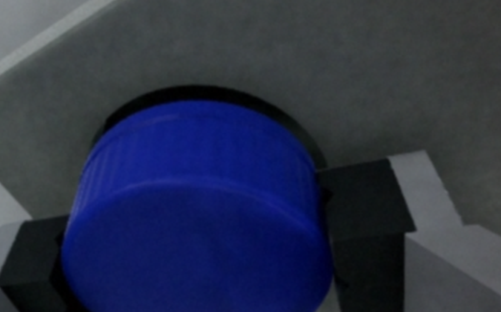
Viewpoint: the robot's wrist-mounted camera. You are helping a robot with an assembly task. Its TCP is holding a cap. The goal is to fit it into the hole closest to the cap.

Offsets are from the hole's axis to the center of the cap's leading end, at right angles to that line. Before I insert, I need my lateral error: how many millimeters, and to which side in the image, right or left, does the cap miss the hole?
0.6 mm, left

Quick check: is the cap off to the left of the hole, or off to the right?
It's off to the left.

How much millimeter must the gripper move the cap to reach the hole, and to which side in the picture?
0.6 mm to the right

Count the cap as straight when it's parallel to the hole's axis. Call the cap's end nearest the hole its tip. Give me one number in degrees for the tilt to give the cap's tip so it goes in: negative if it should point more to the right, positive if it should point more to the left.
-7°

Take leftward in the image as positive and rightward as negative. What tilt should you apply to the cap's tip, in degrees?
-7°

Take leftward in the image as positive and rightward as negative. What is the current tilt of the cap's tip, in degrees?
7°

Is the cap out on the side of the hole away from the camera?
No

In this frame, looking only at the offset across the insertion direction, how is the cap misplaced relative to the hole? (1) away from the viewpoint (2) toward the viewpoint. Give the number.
2

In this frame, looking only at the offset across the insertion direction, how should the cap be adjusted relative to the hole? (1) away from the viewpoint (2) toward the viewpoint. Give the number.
1
